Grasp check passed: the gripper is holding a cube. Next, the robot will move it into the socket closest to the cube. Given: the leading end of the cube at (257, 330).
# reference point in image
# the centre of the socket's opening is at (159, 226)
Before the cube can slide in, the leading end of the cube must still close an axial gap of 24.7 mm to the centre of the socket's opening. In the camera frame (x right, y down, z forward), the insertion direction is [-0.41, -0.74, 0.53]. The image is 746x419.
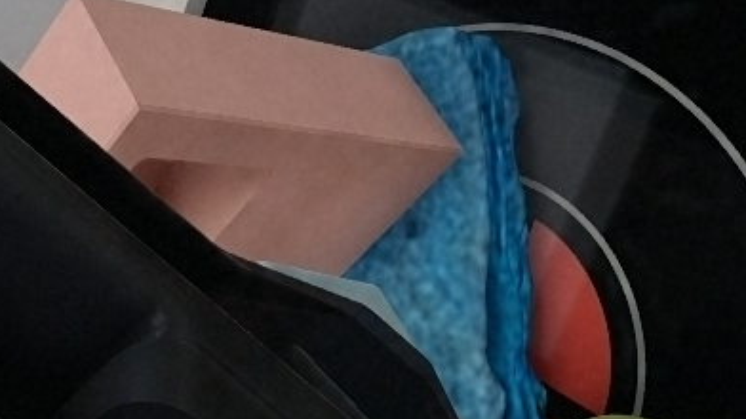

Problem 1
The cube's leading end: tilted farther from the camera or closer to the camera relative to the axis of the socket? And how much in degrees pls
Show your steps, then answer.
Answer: If it were straight, the cube would be seen about 67° from end-on
It's seen about 62° from end-on
Its rear end leans 67 - 62 = 5° closer to the camera, so its leading end points farther from the camera
So: Farther, 5 deg
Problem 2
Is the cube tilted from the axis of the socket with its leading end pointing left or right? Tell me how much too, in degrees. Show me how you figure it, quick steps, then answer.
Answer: Leading end at (257, 330)
10 mm back along its center line: (292, 397)
If it were straight, that would be at (294, 399)
The difference has a component of 1.3 px left
At about 8.45 px/mm, that's 1.3 / 8.45 = 0.2 mm
Its rear end leans asin(0.2 / 10) = 1° that way, so its leading end points right
So: Right, 1 deg
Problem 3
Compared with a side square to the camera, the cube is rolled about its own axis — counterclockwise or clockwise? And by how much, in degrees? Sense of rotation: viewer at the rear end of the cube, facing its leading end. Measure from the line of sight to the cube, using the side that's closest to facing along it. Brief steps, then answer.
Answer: Across its leading end, its midline runs from (196, 390) to (322, 266)
Square to the camera, that would run from (169, 376) to (345, 284)
So it's rolled about 32° counterclockwise
So: Counterclockwise, 32 deg
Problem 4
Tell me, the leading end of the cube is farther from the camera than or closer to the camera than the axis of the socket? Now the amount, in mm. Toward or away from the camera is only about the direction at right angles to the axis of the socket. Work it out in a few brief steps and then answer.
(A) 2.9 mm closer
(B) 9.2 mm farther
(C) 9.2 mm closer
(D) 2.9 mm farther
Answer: Leading end at (257, 330), socket at (159, 226)
Gap along the axis ≈ 24.7 mm
Pushed straight in, it lands at (174, 179)
Its miss has a component of 34.2 px closer to the camera
Scale that way ≈ 3.7 px/mm
Offset = 34.2 / 3.7 = 9.2 mm
So: C
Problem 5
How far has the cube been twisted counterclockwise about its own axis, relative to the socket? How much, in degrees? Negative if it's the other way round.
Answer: -6
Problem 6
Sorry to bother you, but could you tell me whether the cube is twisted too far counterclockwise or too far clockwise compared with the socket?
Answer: Clockwise
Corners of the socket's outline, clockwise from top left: (141, 155), (276, 169), (174, 285), (40, 283)
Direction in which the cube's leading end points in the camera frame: [-0.37, -0.71, 0.60]
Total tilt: 5 deg
